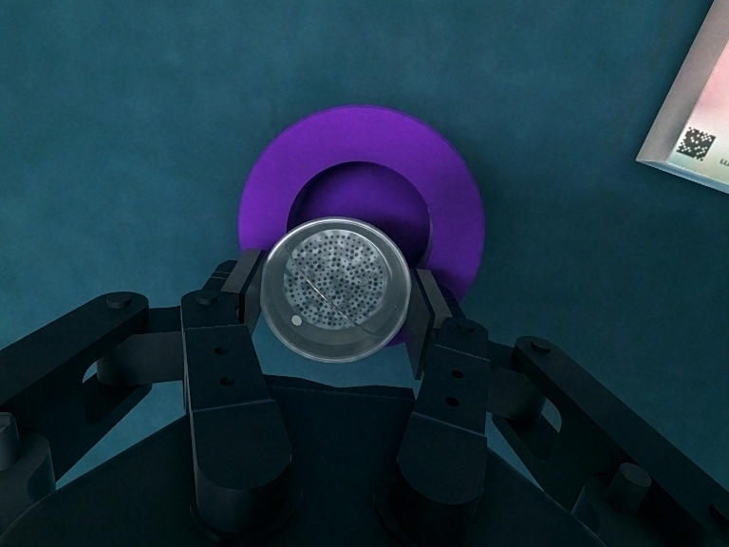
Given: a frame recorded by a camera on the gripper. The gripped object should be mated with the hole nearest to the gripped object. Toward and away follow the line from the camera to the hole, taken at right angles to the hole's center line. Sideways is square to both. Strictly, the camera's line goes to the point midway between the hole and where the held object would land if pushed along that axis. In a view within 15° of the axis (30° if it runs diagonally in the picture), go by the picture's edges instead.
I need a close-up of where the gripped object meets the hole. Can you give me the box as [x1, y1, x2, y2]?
[160, 110, 500, 450]
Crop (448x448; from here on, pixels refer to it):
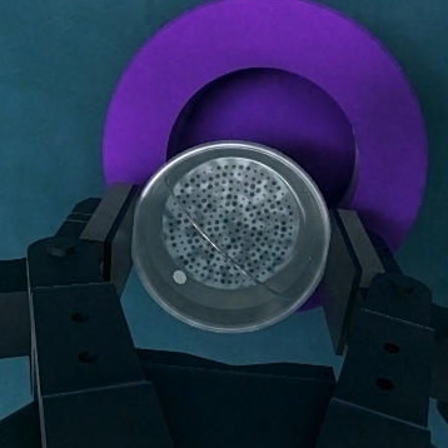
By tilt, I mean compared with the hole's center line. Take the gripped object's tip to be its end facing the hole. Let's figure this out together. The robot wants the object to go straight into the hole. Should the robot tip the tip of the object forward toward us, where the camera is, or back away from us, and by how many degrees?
Forward toward us, 5 degrees.
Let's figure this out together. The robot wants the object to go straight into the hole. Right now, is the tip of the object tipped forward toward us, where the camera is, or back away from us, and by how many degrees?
Back away from us, 5 degrees.
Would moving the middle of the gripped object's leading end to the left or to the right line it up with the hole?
Right
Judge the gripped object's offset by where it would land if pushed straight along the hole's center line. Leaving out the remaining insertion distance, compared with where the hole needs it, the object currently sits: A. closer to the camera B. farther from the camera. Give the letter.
B
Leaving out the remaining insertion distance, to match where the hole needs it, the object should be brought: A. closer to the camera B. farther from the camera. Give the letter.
A
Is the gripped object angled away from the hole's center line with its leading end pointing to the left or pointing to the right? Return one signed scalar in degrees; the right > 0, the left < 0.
-7
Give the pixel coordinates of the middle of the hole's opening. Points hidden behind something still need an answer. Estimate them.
[261, 167]
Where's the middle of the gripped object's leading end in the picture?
[231, 225]
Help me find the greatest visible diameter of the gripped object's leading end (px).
151 px
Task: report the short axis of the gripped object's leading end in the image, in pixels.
144 px
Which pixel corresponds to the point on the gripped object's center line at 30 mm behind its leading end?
[232, 260]
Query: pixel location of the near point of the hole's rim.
[303, 76]
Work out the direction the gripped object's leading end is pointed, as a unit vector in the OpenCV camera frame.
[-0.07, -0.26, 0.96]
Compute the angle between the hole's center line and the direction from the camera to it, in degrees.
13 degrees
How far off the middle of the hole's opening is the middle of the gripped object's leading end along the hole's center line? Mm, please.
Can't tell exactly from nearly end-on: about 0 to 8 mm. A side view would settle it.
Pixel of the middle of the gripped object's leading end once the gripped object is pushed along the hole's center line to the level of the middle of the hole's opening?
[232, 222]
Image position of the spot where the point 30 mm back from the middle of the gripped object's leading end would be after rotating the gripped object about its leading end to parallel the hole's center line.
[213, 264]
